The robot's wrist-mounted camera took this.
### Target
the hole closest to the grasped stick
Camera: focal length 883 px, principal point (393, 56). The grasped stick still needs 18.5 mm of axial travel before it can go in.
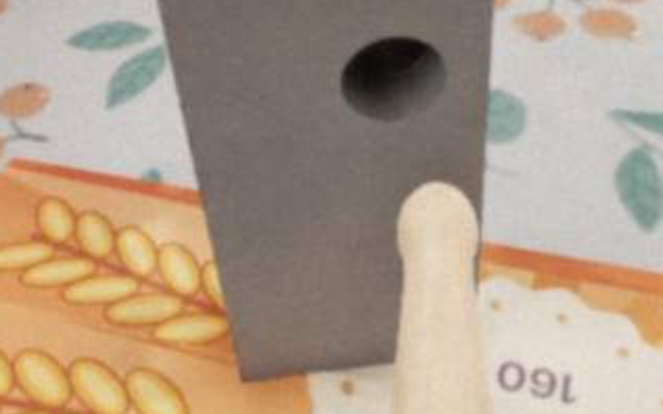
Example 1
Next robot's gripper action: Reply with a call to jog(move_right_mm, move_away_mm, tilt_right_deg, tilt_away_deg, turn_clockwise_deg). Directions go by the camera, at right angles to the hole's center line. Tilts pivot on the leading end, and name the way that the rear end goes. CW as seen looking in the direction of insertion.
jog(-2.6, -6.0, 10, -6, 0)
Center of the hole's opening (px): (394, 80)
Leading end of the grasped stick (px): (436, 189)
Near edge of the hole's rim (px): (384, 38)
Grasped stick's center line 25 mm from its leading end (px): (440, 355)
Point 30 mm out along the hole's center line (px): (425, 226)
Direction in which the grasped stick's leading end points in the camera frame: [0.02, -0.70, 0.71]
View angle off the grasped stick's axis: 53 deg
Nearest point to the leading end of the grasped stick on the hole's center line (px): (412, 163)
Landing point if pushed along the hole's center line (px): (416, 105)
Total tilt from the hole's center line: 11 deg
